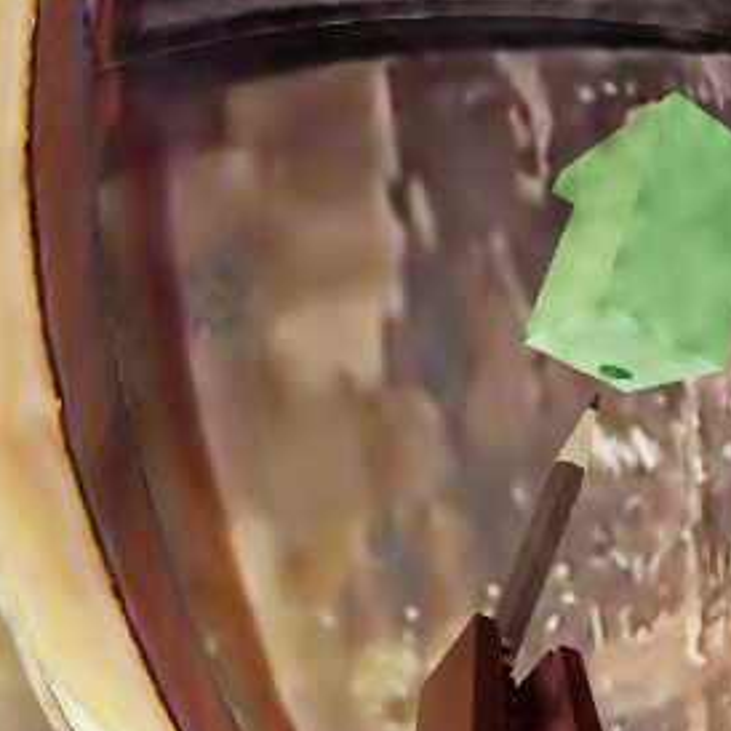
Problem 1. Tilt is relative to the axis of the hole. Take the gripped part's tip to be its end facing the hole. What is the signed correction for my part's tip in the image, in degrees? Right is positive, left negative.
-2°
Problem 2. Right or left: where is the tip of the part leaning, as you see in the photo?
right
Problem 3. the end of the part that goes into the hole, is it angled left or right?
right
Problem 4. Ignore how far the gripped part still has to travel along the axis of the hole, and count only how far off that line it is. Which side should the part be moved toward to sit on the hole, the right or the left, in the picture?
right
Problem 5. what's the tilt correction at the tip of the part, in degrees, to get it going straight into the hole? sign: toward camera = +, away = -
+6°
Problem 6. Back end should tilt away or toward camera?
away
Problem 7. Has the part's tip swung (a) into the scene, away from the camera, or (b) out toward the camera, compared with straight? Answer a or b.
a
